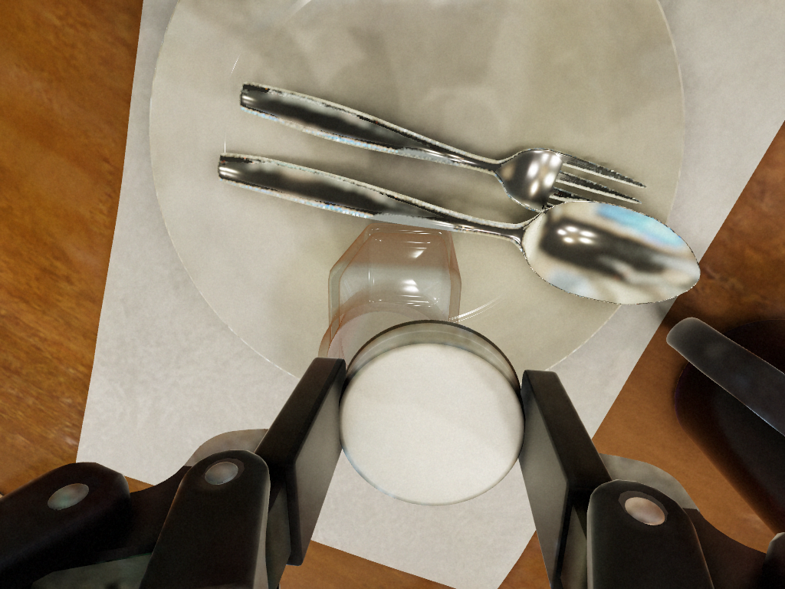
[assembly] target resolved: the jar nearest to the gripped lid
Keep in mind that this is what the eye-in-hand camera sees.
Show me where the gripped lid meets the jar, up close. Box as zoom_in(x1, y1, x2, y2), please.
zoom_in(150, 169, 570, 589)
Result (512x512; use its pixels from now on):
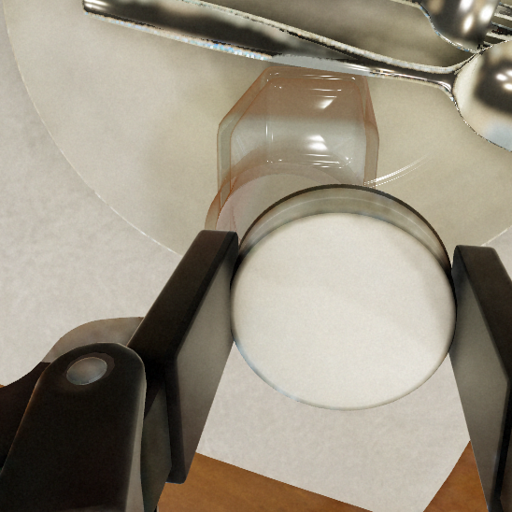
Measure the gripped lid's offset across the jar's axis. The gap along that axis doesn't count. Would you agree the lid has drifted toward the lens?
No
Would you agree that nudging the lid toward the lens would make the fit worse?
No
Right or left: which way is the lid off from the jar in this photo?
It's off to the right.
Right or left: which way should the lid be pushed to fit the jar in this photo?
It should be pushed to the left.
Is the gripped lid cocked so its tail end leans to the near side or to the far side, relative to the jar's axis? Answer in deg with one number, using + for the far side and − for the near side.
-1
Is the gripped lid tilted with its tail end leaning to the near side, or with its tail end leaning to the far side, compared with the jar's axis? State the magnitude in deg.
near side, 1°
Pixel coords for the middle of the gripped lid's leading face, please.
[340, 285]
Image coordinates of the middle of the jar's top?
[285, 241]
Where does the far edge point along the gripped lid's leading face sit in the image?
[327, 375]
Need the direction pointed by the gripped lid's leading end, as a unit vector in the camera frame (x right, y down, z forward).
[0.09, -0.29, 0.95]
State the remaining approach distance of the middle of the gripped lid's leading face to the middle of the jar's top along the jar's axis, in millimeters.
12.9 mm
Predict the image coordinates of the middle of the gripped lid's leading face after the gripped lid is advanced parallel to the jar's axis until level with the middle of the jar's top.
[341, 253]
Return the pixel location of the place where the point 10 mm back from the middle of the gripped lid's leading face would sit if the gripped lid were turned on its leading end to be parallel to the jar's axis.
[340, 314]
